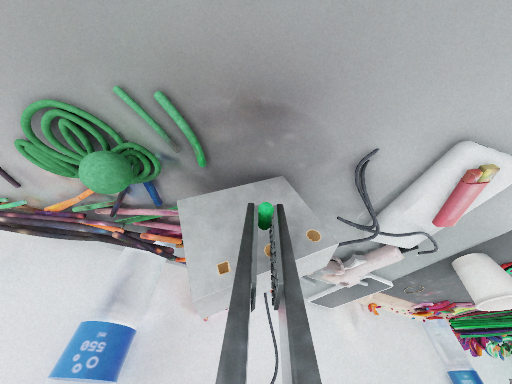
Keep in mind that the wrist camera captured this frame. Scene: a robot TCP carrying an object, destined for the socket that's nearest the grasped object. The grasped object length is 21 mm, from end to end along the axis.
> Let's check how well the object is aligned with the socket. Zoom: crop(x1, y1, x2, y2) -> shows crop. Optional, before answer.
crop(230, 180, 330, 280)
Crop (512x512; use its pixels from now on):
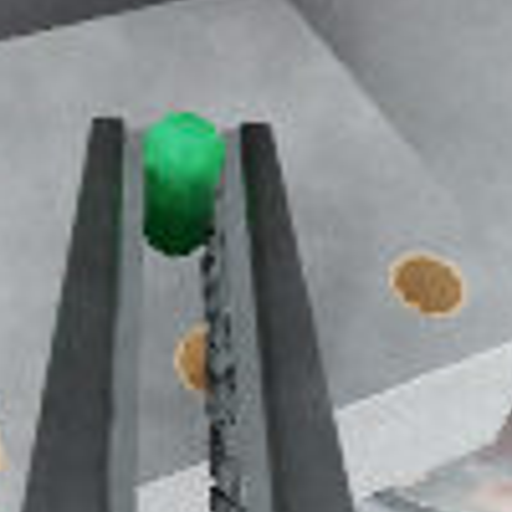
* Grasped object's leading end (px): (174, 235)
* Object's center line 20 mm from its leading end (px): (185, 137)
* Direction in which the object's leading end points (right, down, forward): [-0.03, 0.68, 0.73]
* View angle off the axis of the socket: 31.7 degrees
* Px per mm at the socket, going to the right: 6.9
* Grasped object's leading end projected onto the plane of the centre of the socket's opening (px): (163, 355)
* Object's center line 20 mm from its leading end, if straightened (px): (185, 126)
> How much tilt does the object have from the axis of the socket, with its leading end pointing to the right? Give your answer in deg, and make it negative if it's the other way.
-0.6
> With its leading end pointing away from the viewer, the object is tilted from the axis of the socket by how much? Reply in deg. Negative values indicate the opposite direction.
4.8
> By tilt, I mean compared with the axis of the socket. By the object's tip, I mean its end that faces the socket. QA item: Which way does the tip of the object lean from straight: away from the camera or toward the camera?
The tip leans 4.8° away from the camera.
